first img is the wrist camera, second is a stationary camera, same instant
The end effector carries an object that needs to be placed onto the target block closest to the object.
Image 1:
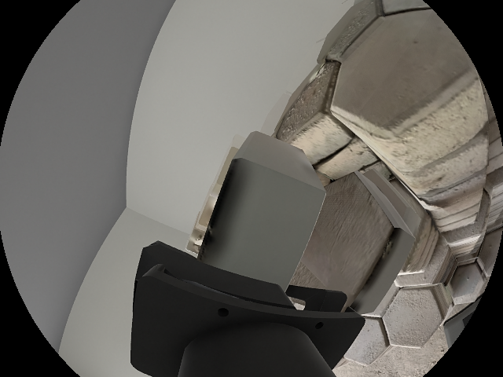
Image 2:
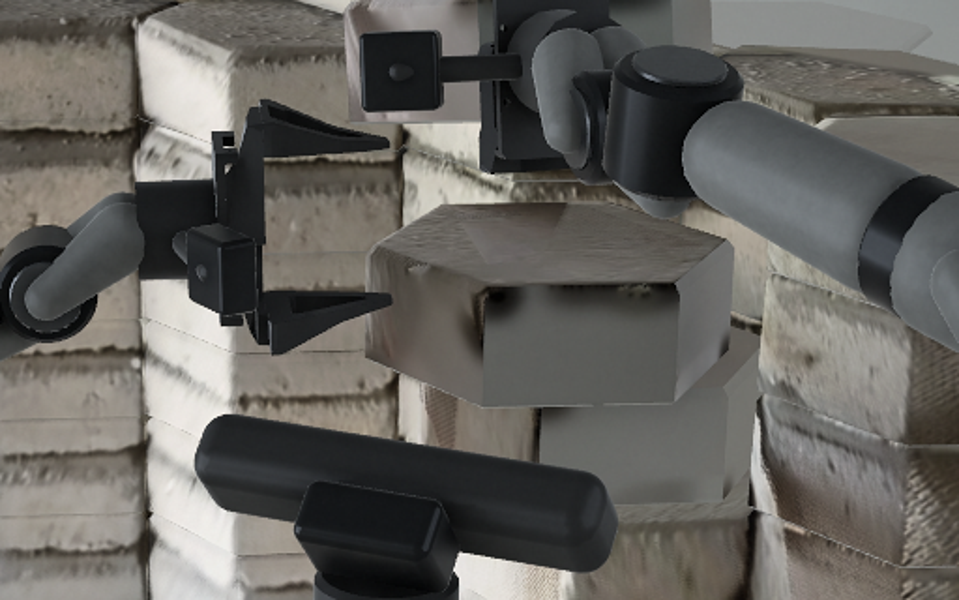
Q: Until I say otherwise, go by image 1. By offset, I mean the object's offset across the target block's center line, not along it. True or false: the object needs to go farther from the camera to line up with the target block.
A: False

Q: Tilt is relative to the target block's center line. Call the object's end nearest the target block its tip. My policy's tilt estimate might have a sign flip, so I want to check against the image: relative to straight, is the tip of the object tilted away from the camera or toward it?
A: The tip is tilted toward the camera.

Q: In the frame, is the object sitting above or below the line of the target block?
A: Below

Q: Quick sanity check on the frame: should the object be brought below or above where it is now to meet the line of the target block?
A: Above
